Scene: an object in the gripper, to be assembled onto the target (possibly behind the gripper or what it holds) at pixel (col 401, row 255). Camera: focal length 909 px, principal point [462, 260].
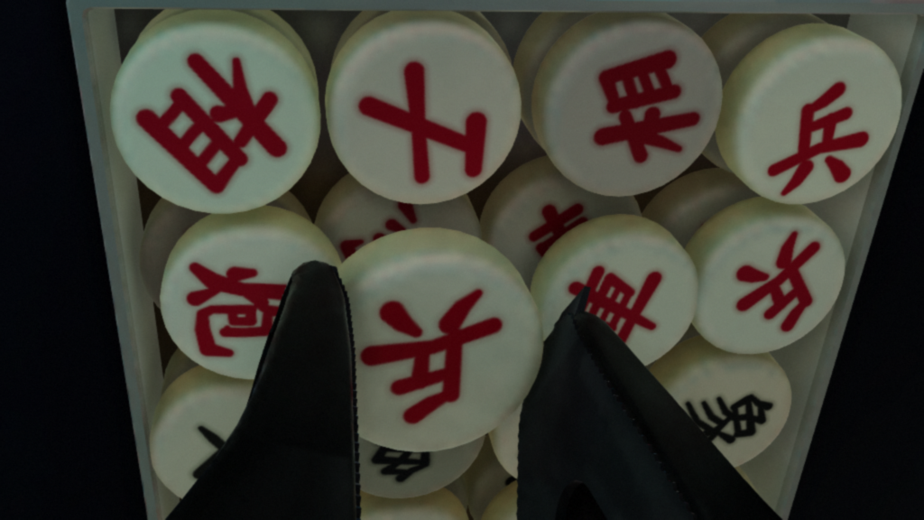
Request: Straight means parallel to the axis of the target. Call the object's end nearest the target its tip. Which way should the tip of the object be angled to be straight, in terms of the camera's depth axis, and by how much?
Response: Toward the camera, 4°
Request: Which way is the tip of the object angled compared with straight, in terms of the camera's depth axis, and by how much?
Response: Away from the camera, 4°
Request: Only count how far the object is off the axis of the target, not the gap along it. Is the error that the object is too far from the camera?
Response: No
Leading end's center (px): [421, 323]
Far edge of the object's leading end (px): [443, 410]
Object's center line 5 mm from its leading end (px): [427, 344]
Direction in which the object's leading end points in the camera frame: [-0.17, -0.42, 0.89]
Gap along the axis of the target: 3.2 cm
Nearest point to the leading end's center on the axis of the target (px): [430, 377]
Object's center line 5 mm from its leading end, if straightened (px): [427, 346]
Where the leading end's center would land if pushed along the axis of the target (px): [393, 208]
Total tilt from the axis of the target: 4°
